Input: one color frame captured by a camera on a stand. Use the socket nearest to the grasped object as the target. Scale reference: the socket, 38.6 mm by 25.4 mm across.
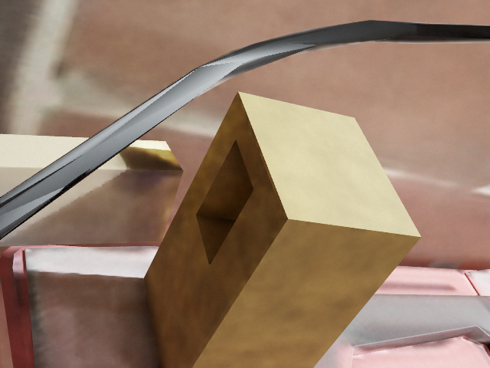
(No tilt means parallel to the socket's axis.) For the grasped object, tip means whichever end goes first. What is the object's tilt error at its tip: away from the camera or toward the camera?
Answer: The tip is off by 3.1° away from the camera.
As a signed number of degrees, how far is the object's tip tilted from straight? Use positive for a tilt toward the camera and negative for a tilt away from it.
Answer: -3.1°
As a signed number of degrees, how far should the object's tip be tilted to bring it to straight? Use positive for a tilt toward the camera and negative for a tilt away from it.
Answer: +3.1°
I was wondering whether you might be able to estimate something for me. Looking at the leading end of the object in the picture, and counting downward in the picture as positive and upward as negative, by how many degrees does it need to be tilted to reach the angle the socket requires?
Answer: +7.0°
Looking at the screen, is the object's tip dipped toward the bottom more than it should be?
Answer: No
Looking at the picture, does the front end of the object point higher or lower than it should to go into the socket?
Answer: higher
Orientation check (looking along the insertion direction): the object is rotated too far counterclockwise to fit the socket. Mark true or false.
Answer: True
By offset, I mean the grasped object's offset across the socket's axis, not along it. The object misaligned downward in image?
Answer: No
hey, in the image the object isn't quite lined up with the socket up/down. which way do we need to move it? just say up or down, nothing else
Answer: down
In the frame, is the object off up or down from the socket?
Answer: up
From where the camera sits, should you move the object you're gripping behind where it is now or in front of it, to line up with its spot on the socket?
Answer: In front
